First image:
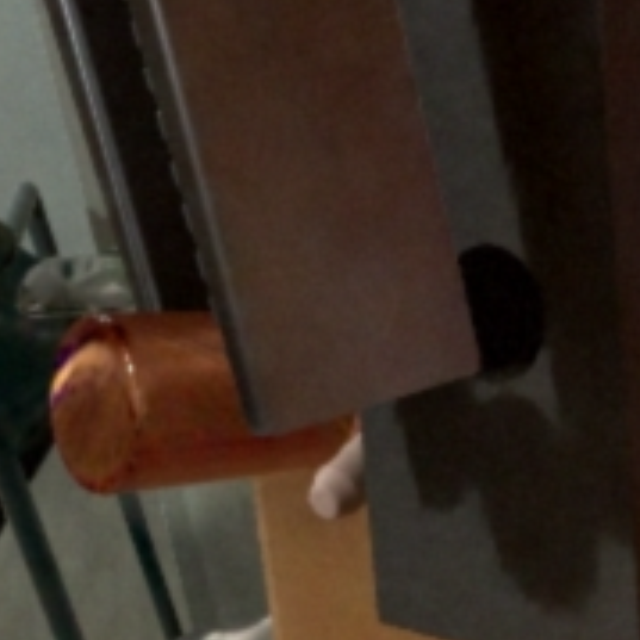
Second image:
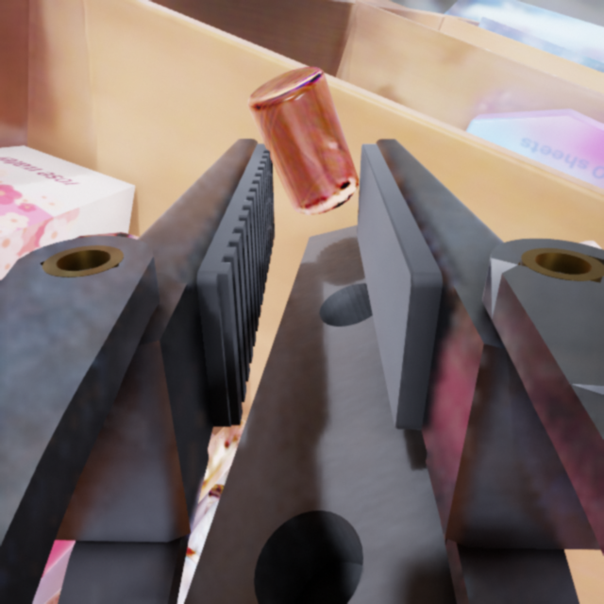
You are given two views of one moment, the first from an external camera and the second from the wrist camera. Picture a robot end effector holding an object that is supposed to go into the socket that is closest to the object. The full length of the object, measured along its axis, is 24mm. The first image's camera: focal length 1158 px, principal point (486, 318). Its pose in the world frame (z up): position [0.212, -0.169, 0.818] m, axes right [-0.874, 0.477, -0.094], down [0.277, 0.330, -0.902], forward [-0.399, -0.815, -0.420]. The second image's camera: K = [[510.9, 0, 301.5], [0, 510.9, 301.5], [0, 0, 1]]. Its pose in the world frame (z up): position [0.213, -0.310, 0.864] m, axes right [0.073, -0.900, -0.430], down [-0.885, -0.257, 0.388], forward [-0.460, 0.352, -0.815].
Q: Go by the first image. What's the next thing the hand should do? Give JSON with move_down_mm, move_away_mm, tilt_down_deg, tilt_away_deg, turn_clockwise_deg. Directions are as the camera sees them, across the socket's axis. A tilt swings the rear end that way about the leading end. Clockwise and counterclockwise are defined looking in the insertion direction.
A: {"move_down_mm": -3.8, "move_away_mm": -2.7, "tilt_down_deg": 8, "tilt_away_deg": 0, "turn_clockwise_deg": 0}
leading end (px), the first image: (312, 390)
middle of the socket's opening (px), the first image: (490, 314)
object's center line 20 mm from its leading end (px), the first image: (135, 401)
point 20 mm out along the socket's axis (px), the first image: (364, 340)
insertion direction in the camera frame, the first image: [0.65, -0.14, 0.74]
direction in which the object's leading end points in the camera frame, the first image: [0.67, 0.00, 0.74]
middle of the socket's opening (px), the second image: (351, 304)
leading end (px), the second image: (325, 195)
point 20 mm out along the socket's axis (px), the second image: (323, 230)
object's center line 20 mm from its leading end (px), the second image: (292, 107)
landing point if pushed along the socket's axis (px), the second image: (360, 292)
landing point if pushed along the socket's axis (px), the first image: (480, 350)
